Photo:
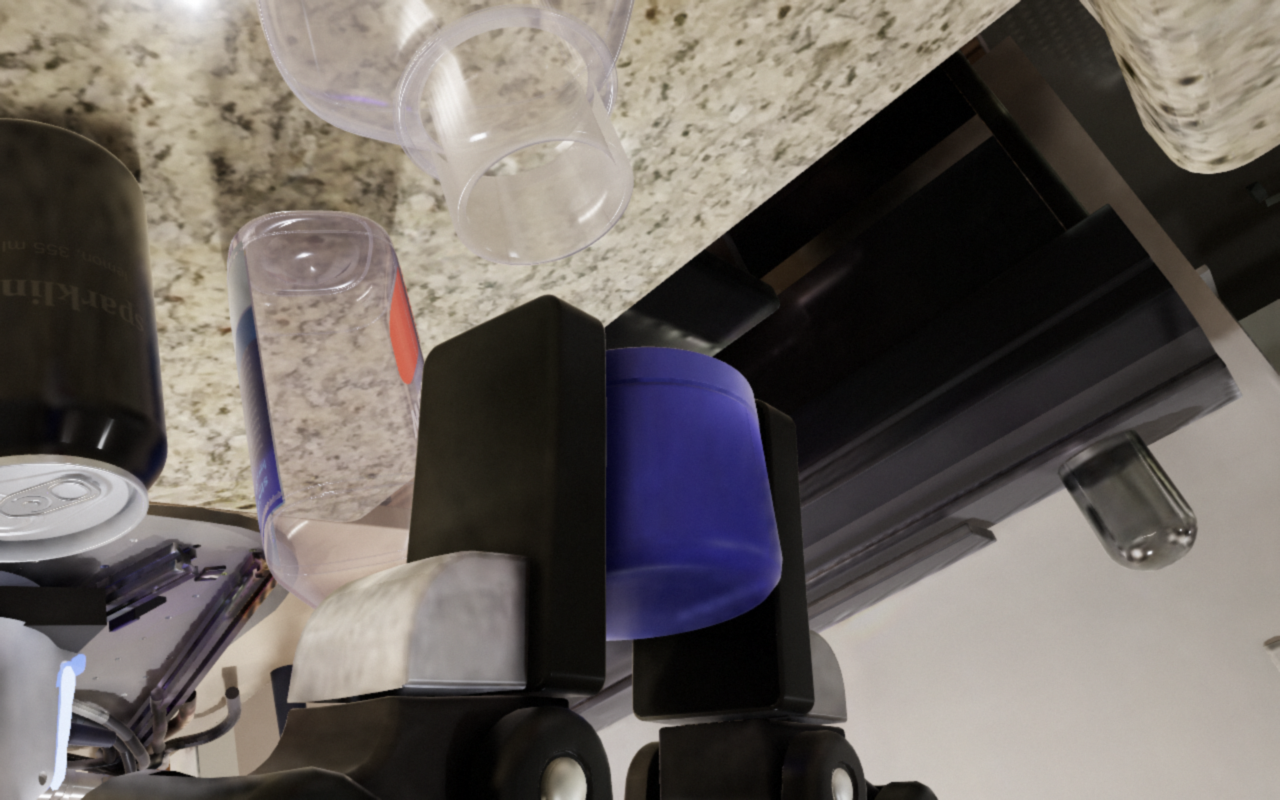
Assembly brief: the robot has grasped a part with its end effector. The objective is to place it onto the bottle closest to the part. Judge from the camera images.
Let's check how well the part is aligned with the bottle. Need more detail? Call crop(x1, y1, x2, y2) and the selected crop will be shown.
crop(100, 0, 860, 760)
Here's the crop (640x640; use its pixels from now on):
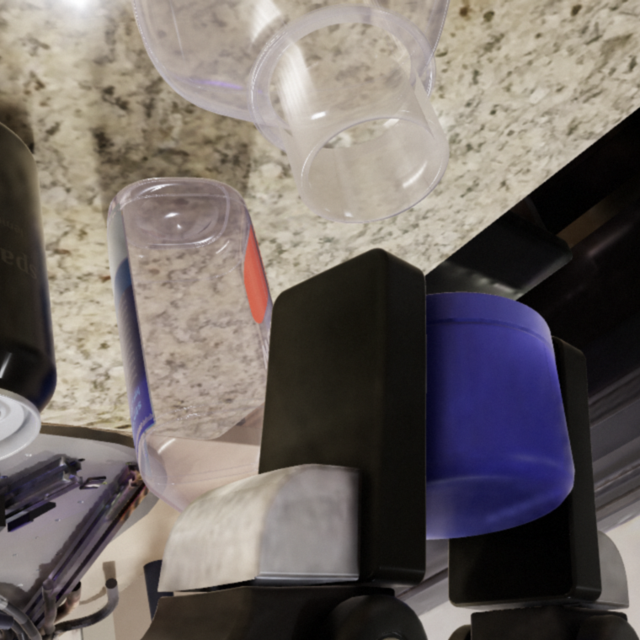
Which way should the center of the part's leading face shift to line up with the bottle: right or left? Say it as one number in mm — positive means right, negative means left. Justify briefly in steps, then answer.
Leading end at (442, 350), bottle at (375, 171)
Gap along the axis ≈ 33.6 mm
Pushed straight on, it lands at (378, 177)
Its miss has a component of 1.1 px right
Scale that way ≈ 6.21 px/mm
Offset = 1.1 / 6.21 = 0.2 mm
So: -0.2
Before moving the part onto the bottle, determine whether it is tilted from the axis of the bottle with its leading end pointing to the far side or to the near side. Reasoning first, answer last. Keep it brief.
If it were straight, the part would be seen about 63° from end-on
It's seen about 61° from end-on
Its back end leans 63 - 61 = 2° to the near side, so its leading end points to the far side
So: Far side
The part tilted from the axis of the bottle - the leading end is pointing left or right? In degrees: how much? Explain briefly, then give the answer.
Leading end at (442, 350)
20 mm back along its center line: (458, 486)
If it were straight, that would be at (491, 479)
The difference has a component of 32.5 px left
At about 7.75 px/mm, that's 32.5 / 7.75 = 4.2 mm
Its back end leans asin(4.2 / 20) = 12° that way, so its leading end points right
So: Right, 12 deg
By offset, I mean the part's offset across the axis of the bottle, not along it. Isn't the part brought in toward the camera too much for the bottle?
No
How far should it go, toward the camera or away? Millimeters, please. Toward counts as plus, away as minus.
+1.6 mm
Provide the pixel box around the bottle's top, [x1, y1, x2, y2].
[296, 110, 449, 224]
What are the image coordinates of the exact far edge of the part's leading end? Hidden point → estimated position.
(458, 394)
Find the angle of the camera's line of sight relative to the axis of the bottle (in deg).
49 deg
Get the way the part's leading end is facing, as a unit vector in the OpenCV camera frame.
[-0.11, -0.86, 0.49]
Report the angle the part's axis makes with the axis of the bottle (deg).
12 deg
